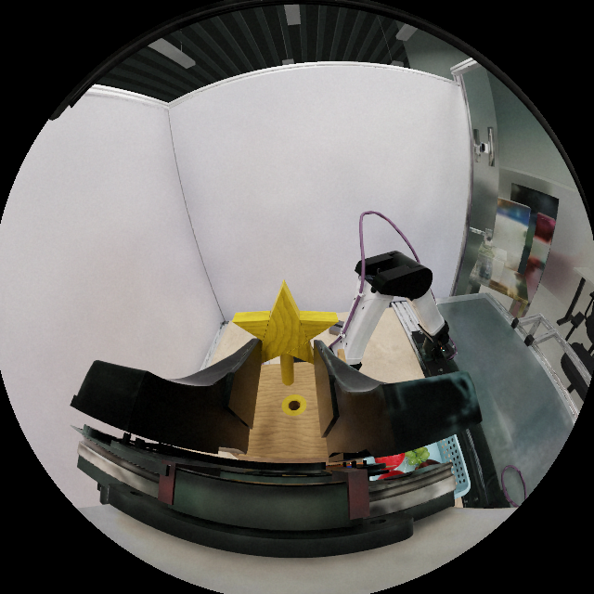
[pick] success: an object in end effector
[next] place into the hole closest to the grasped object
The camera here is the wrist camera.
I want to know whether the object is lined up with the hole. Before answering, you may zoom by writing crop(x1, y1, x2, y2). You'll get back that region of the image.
crop(240, 320, 340, 420)
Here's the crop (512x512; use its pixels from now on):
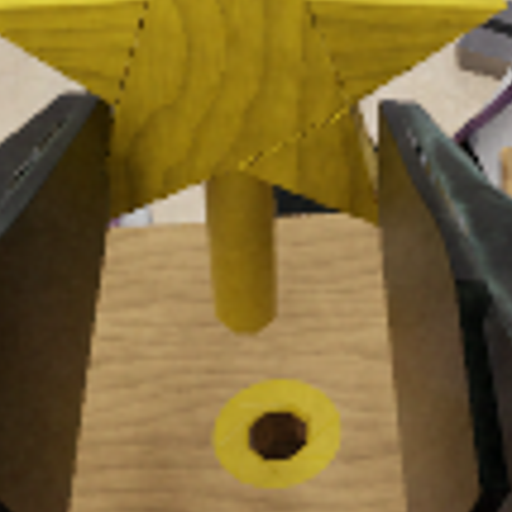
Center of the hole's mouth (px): (276, 432)
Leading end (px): (246, 317)
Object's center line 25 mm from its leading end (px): (240, 217)
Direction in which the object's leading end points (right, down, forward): [0.01, 0.87, 0.49]
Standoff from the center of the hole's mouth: 33.7 mm
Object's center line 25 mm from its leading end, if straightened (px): (219, 225)
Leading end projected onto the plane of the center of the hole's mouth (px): (276, 412)

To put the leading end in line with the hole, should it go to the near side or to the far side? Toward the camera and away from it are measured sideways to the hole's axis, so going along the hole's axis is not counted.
Near side

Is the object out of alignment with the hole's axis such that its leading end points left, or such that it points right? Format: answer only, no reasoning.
Left

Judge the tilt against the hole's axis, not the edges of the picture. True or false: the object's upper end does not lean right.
false
